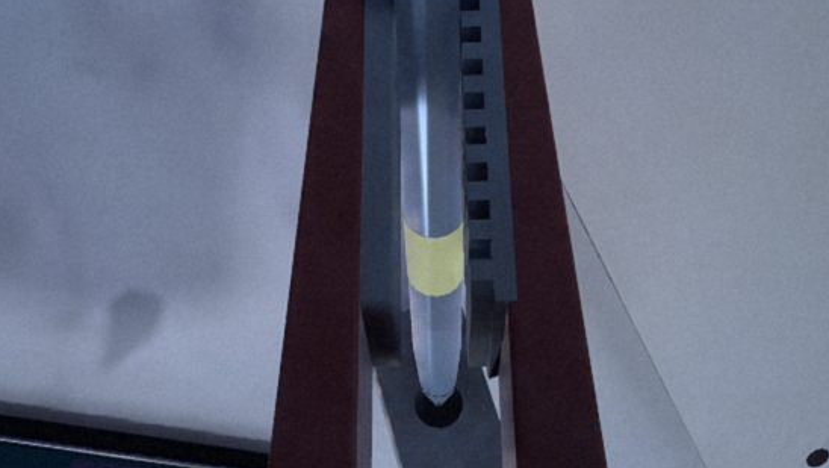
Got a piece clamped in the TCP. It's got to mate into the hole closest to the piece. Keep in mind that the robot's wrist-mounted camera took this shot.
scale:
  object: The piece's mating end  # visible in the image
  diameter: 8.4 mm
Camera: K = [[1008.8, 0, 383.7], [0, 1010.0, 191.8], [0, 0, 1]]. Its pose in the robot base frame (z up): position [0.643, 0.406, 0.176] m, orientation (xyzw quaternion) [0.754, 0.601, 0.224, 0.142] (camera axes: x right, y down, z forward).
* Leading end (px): (438, 400)
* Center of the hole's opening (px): (438, 403)
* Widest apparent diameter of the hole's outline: 49 px
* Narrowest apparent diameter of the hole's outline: 47 px
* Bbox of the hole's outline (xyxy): [414, 380, 463, 428]
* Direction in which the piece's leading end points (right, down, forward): [0.05, 0.56, 0.82]
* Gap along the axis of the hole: 2.5 mm
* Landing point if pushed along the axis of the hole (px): (438, 404)
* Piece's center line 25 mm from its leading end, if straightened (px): (435, 358)
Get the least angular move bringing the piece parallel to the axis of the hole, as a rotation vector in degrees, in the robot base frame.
[1, 5, 2]
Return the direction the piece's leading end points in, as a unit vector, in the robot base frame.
[0.90, -0.03, -0.43]
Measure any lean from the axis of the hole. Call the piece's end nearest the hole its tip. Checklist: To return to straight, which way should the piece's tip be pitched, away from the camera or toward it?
The tip should be pitched 5.6° away from the camera.
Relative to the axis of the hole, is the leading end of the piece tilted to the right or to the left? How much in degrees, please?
Left, 0.9°
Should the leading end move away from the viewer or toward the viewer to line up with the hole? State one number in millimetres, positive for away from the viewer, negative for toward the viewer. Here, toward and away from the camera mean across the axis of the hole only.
0.1
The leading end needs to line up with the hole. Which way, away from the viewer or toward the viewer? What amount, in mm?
Away, 0.1 mm
